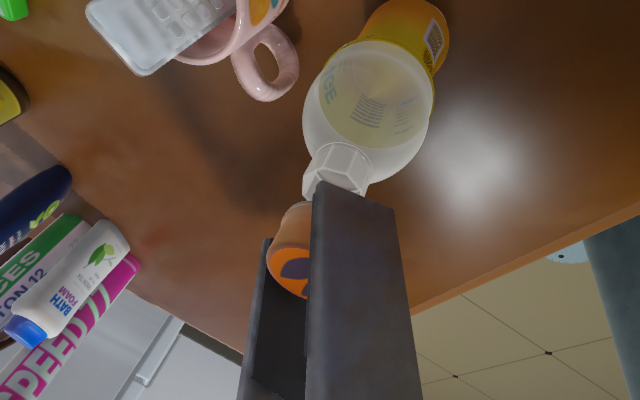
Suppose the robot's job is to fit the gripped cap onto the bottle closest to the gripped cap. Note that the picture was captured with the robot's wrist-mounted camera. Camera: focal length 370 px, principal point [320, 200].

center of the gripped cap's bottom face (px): [325, 234]
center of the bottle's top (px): [331, 193]
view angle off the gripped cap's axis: 50°
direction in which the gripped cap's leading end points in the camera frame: [0.33, -0.64, 0.70]
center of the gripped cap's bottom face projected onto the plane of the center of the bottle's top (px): [342, 191]
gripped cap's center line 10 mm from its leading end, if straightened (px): [317, 254]

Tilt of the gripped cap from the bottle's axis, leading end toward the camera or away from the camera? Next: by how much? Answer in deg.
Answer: 0°

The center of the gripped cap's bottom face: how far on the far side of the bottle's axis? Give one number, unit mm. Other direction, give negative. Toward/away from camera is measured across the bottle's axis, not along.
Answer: -3
